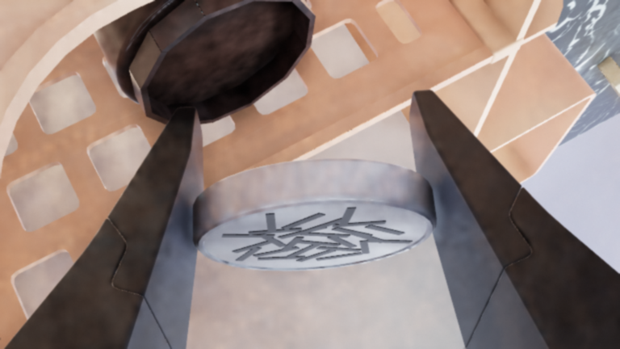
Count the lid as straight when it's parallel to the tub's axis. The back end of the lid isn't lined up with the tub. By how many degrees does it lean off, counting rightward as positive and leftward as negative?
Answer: -25.6°

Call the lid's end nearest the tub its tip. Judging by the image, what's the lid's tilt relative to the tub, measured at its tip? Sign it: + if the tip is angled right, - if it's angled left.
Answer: 25.6°

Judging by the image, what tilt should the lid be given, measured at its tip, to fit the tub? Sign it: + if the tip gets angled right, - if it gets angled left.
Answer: -25.6°

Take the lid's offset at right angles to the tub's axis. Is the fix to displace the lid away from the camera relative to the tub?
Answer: No
